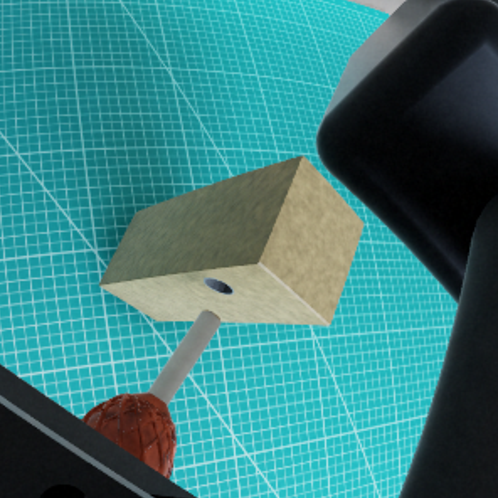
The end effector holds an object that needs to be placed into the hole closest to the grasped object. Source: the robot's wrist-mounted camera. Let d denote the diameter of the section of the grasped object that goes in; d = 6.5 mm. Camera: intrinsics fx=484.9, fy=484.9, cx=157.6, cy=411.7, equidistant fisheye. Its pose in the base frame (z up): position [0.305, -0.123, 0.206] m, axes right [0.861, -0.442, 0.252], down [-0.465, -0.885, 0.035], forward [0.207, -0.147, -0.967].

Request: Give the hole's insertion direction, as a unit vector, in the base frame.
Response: [0.79, 0.62, 0.00]

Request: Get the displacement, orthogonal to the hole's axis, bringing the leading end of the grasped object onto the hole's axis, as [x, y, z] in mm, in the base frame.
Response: [-0.5, 0.7, -3.7]

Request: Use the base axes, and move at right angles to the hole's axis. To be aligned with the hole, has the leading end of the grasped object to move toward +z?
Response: no

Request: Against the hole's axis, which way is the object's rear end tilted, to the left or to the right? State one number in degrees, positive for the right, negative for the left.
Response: -9

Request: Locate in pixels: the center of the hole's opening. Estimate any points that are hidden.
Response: (218, 286)

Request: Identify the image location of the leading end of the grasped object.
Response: (212, 315)

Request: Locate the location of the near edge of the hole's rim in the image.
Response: (220, 281)

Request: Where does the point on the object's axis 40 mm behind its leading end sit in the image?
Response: (133, 434)

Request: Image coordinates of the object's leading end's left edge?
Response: (202, 309)

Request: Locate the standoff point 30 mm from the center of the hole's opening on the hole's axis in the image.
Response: (177, 378)

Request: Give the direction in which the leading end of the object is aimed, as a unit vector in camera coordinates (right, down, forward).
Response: [0.55, -0.83, 0.10]

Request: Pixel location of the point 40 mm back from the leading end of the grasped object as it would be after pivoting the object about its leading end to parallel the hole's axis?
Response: (154, 446)

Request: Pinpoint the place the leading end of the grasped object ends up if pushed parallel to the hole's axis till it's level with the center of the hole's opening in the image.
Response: (226, 285)

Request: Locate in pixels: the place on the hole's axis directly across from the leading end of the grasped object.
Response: (205, 315)
